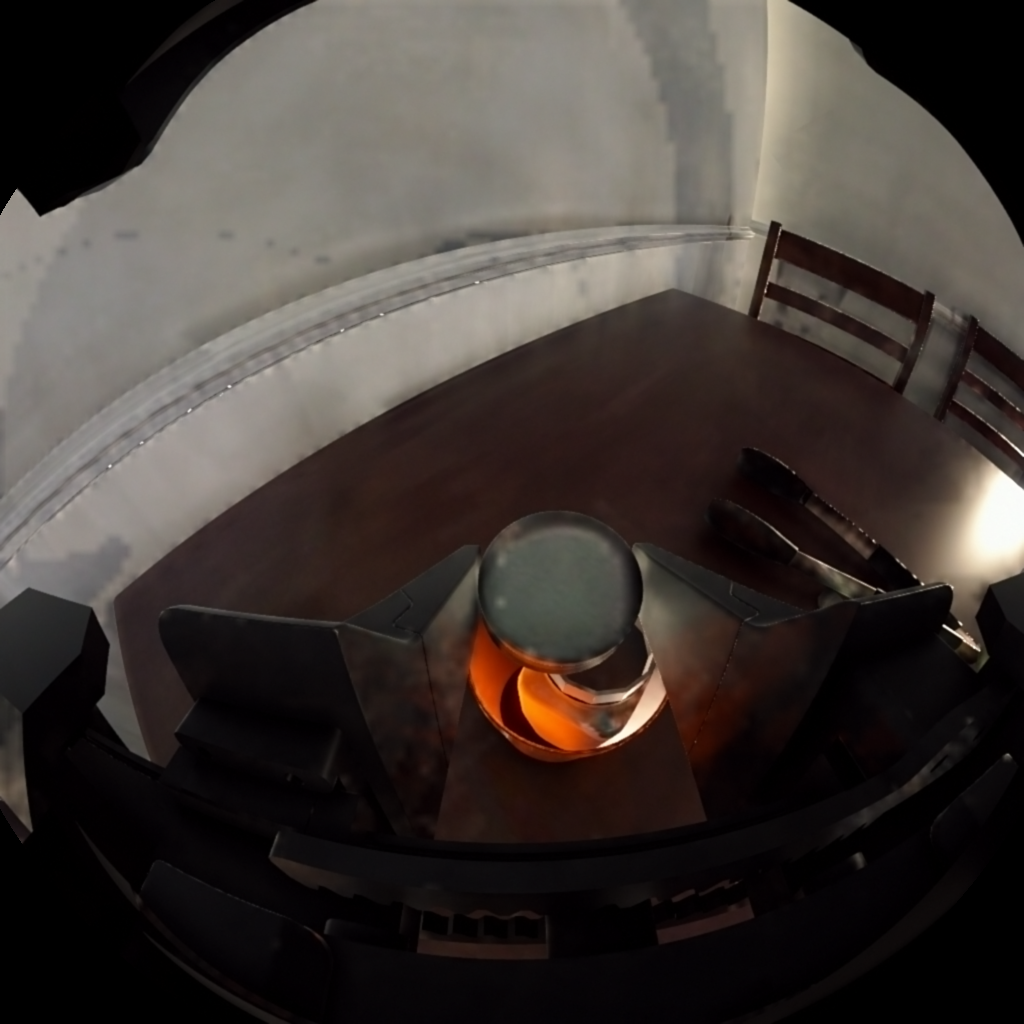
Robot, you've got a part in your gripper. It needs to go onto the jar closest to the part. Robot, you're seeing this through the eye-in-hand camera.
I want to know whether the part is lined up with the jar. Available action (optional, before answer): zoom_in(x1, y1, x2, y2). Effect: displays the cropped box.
zoom_in(390, 440, 740, 790)
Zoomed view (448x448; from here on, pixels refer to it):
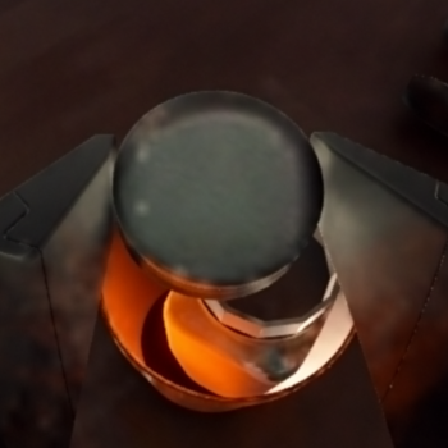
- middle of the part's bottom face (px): (214, 203)
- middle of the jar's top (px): (272, 255)
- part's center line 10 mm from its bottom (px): (219, 184)
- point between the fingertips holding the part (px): (203, 158)
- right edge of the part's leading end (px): (308, 229)
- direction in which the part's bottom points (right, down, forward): [0.00, 0.56, 0.83]
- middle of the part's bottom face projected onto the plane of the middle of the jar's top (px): (209, 236)
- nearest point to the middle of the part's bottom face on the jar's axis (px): (285, 224)
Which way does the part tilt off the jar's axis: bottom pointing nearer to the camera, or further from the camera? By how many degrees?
further, 8°
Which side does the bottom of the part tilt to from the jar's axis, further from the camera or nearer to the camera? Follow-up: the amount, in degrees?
further, 8°
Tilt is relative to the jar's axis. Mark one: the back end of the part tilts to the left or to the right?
right
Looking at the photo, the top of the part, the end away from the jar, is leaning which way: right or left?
right
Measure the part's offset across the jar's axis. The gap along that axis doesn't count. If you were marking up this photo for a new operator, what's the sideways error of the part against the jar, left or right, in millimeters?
Left, 15.8 mm
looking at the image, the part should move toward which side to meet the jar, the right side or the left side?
the right side
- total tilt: 8°
